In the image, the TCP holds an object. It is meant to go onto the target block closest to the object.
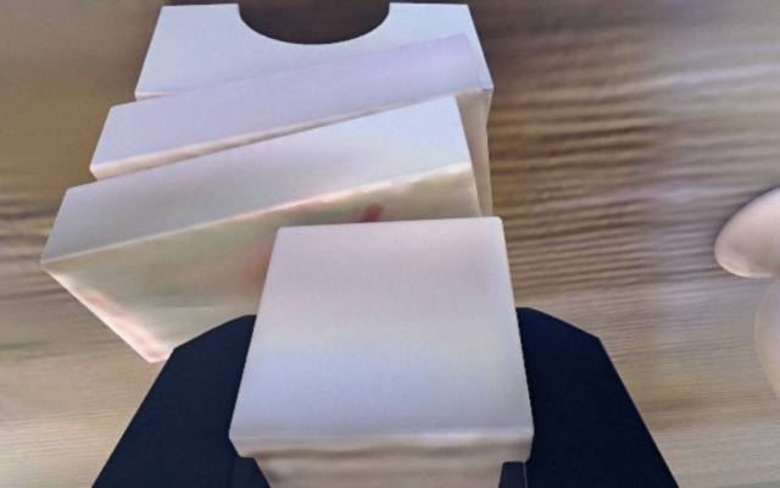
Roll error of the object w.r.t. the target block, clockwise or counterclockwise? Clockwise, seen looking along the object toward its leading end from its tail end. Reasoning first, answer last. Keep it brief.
Across its leading end, its midline runs from x=297, y=296 to x=498, y=288
Matched to the target block, that would run from x=300, y=305 to x=497, y=279
So it's rolled about 8° clockwise
Answer: Clockwise
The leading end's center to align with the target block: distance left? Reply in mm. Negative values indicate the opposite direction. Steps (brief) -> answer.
Leading end at x=396, y=292, target block at x=284, y=281
Gap along the axis ≈ 4.1 mm
Pushed straight on, it lands at x=393, y=269
Its miss has a component of 110.0 px right
Scale that way ≈ 6.88 px/mm
Offset = 110.0 / 6.88 = 16.0 mm
Answer: 16.0
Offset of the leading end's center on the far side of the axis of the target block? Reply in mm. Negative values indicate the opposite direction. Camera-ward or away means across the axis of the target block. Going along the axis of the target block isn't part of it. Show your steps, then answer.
Leading end at x=396, y=292, target block at x=284, y=281
Gap along the axis ≈ 4.1 mm
Pushed straight on, it lands at x=393, y=269
Its miss has a component of 8.2 px to the near side
Scale that way ≈ 4.19 px/mm
Offset = 8.2 / 4.19 = 2.0 mm
Answer: -2.0
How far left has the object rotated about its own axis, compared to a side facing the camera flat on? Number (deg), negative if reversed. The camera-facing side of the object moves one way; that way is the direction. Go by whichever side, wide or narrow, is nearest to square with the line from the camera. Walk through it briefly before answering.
Across its leading end, its midline runs from x=297, y=296 to x=498, y=288
Square to the camera, that would run from x=295, y=289 to x=497, y=296
So it's rolled about 6° left
Answer: 6
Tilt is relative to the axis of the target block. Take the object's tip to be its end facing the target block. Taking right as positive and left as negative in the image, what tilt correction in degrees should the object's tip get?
-7°
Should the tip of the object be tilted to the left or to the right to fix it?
The tip should be tilted to the left.
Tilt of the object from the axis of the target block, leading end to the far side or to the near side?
Far side
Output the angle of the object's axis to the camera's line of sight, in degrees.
49 degrees
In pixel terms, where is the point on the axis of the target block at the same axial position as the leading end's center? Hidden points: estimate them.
x=283, y=305
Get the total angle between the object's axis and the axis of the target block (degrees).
8 degrees
